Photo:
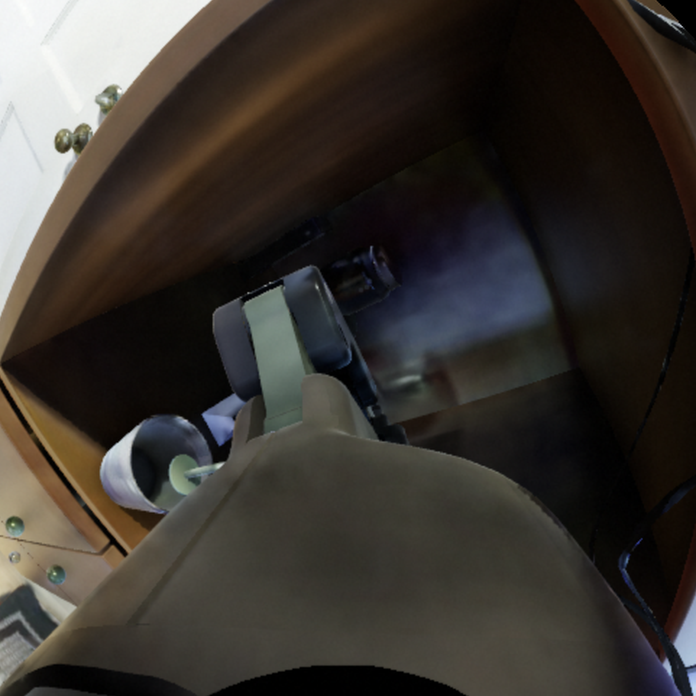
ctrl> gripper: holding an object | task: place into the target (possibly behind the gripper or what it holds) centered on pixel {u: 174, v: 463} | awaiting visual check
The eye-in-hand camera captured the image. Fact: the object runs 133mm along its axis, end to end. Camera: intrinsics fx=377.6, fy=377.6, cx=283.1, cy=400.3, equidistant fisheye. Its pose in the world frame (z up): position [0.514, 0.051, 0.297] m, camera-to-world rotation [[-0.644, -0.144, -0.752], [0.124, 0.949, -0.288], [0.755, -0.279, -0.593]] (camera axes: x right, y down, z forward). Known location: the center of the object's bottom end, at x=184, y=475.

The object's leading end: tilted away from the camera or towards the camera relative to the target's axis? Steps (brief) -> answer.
Leading end at x=184, y=475
20 mm back along its center line: x=206, y=470
If it were straight, that would be at x=203, y=470
The difference has a component of 2.8 px away from the camera
At about 1.3 px/mm, that's 2.8 / 1.3 = 2.2 mm
Its tail end leans asin(2.2 / 20) = 6° that way, so its leading end points towards the camera
Answer: Towards
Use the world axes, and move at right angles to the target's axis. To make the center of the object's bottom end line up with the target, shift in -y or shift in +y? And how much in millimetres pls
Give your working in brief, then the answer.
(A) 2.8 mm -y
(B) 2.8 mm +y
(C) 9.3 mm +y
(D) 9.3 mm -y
Move down in the image ≈ -9.2 mm, along [-0.24, 0.97, 0.00]
Move away from the camera ≈ 1.6 mm, along [-0.97, -0.24, 0.00]
y: -9.2 × 0.97 + 1.6 × -0.24 = -9.3 mm
Answer: D
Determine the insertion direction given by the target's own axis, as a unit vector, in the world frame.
[0.00, 0.00, -1.00]
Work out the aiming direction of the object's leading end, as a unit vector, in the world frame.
[0.11, 0.01, -0.99]
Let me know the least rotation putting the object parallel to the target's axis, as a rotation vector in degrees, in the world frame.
[-1, 6, 0]
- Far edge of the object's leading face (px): x=198, y=471
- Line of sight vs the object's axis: 42 degrees
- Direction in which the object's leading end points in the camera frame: [-0.82, 0.27, 0.50]
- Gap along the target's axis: 9.8 mm
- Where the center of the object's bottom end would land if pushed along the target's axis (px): x=175, y=477
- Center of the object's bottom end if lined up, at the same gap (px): x=182, y=460
